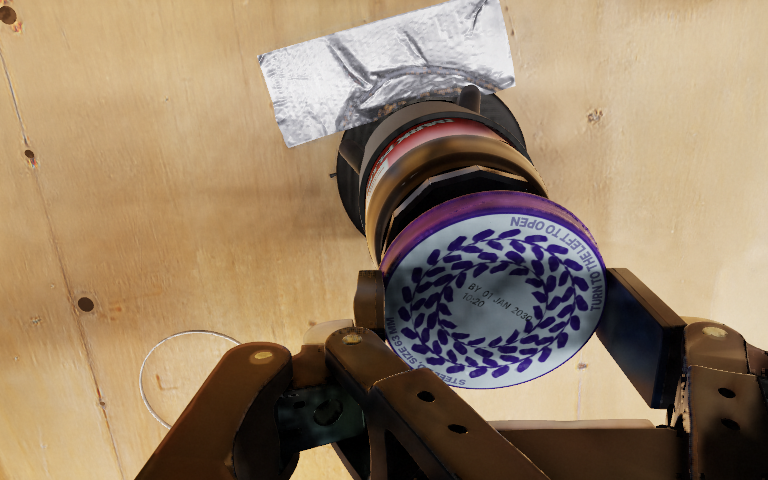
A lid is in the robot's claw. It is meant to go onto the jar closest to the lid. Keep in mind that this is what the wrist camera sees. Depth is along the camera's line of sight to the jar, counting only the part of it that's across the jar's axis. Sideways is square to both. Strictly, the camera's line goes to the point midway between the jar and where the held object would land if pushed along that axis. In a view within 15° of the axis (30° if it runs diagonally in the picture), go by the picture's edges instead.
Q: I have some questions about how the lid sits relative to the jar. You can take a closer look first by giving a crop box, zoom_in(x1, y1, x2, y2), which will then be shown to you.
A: zoom_in(340, 60, 750, 470)
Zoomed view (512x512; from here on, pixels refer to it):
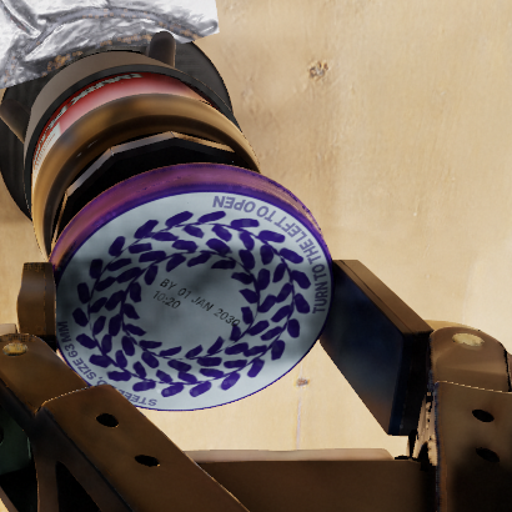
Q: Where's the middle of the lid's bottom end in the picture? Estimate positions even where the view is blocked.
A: (184, 287)
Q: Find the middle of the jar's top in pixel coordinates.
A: (169, 252)
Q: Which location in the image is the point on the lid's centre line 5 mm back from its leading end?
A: (187, 300)
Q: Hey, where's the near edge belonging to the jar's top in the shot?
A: (122, 149)
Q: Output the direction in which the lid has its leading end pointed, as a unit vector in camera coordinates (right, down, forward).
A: [-0.02, -0.53, 0.85]
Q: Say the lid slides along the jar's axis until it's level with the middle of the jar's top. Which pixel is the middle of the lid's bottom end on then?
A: (172, 261)
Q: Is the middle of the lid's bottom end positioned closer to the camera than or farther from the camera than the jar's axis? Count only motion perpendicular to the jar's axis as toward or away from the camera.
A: Farther
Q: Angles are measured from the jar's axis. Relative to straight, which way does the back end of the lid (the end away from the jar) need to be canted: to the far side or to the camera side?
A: Camera side
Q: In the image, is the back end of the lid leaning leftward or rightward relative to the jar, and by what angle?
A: Leftward, 5°
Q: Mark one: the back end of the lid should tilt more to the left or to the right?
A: right
